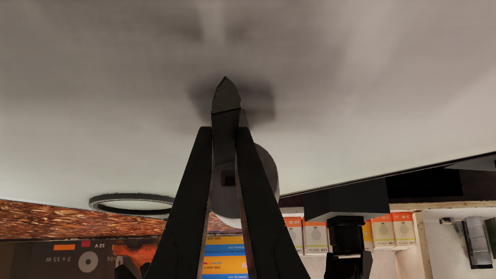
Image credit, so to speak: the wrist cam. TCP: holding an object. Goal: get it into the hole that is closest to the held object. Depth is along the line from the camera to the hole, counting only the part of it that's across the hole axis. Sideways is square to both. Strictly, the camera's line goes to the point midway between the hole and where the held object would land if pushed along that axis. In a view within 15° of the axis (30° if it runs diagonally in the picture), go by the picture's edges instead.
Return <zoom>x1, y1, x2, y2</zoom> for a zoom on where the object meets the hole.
<zoom>150, 100, 260, 210</zoom>
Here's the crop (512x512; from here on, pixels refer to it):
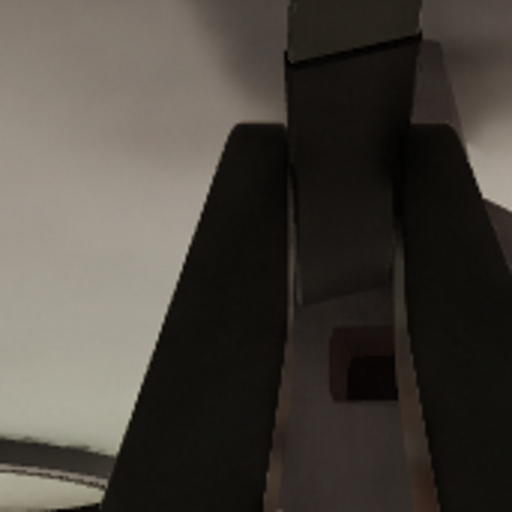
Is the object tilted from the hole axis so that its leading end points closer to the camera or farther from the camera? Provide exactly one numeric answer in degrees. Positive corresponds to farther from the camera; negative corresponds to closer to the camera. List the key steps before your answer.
Leading end at x=342, y=288
50 mm back along its center line: x=352, y=100
If it were straight, that would be at x=223, y=68
The difference has a component of 82.4 px closer to the camera
At about 13.9 px/mm, that's 82.4 / 13.9 = 5.9 mm
Its back end leans asin(5.9 / 50) = 7° that way, so its leading end points farther from the camera
=> 7
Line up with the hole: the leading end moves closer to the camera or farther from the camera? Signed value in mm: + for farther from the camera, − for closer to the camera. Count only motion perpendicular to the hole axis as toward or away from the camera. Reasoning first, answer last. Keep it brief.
Leading end at x=342, y=288, hole at x=403, y=362
Gap along the axis ≈ 4.9 mm
Pushed straight in, it lands at x=350, y=303
Its miss has a component of 76.5 px farther from the camera
Scale that way ≈ 10.26 px/mm
Offset = 76.5 / 10.26 = 7.5 mm
=> -7.5
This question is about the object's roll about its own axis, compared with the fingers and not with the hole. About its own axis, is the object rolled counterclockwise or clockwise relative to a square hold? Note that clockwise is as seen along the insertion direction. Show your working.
Across its leading end, its midline runs from x=297, y=299 to x=386, y=278
Square in the fingers, that would run from x=296, y=289 to x=387, y=288
So it's rolled about 13° counterclockwise
=> counterclockwise
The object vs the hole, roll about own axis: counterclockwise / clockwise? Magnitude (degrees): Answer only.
15 degrees counterclockwise
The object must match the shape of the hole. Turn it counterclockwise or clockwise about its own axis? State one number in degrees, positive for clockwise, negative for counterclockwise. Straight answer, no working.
15
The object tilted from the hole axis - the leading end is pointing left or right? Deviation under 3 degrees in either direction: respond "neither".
left
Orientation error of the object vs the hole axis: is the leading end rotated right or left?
left
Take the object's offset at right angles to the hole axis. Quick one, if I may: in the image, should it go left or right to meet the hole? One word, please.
right
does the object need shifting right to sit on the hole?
yes
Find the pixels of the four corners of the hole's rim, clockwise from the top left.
x=329, y=327, x=477, y=322, x=478, y=398, x=327, y=402
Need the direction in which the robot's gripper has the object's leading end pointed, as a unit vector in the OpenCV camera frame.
[-0.07, 0.30, 0.95]
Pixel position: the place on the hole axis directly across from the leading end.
x=396, y=348
